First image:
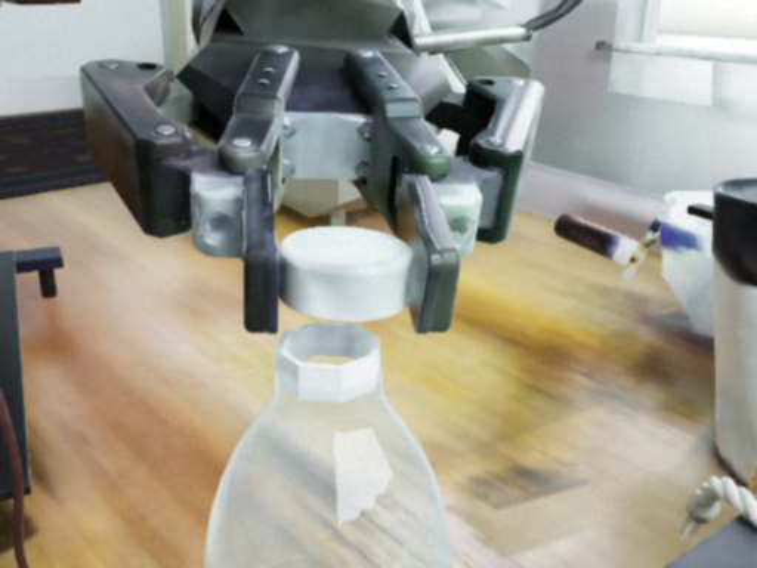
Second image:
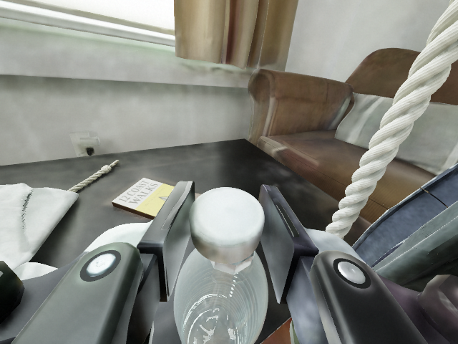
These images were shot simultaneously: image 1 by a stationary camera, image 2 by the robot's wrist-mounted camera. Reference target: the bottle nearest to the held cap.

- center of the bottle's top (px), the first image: [328, 343]
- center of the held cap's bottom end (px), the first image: [343, 295]
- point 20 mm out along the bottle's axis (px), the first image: [328, 260]
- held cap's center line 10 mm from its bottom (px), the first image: [346, 253]
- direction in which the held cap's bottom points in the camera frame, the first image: [-0.08, 0.93, 0.36]
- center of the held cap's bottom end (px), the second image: [226, 228]
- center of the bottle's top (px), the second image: [231, 239]
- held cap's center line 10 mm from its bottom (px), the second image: [226, 212]
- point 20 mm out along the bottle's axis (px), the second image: [237, 210]
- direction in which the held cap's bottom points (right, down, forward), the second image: [-0.05, 0.83, 0.56]
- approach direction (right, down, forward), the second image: [-0.11, 0.83, 0.55]
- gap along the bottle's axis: 11 mm
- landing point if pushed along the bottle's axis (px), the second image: [223, 243]
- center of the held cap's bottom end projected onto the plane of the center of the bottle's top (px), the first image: [343, 338]

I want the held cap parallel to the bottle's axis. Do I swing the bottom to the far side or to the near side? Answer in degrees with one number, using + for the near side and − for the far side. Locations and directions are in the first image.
-1

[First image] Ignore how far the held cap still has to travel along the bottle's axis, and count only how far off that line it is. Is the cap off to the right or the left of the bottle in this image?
The right

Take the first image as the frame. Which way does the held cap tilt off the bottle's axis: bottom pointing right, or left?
left

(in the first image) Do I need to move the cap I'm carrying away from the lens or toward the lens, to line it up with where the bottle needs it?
I need to move it toward the lens.

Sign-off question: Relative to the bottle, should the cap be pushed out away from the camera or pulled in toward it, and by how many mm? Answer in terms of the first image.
In toward the camera, 3 mm
